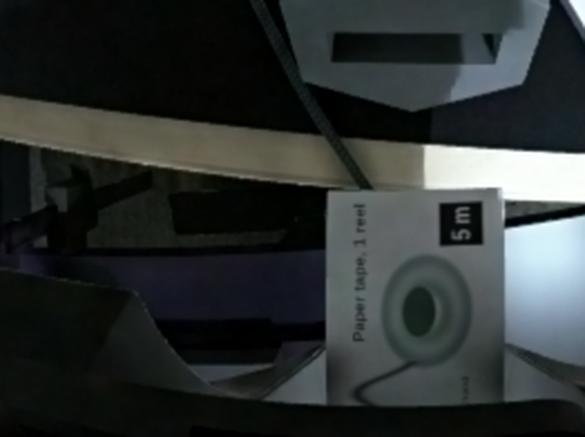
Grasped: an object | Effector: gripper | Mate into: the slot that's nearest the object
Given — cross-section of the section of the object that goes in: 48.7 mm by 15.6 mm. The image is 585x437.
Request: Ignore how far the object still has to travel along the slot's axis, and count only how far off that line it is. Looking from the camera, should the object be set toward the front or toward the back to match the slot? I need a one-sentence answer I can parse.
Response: It should be set toward the front.
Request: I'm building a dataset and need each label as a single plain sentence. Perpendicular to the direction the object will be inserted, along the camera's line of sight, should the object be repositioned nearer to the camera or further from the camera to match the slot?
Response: It should be repositioned nearer to the camera.
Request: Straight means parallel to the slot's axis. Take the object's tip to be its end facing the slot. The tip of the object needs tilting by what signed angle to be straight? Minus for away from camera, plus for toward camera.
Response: -13°
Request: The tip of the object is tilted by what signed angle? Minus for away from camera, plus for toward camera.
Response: +13°
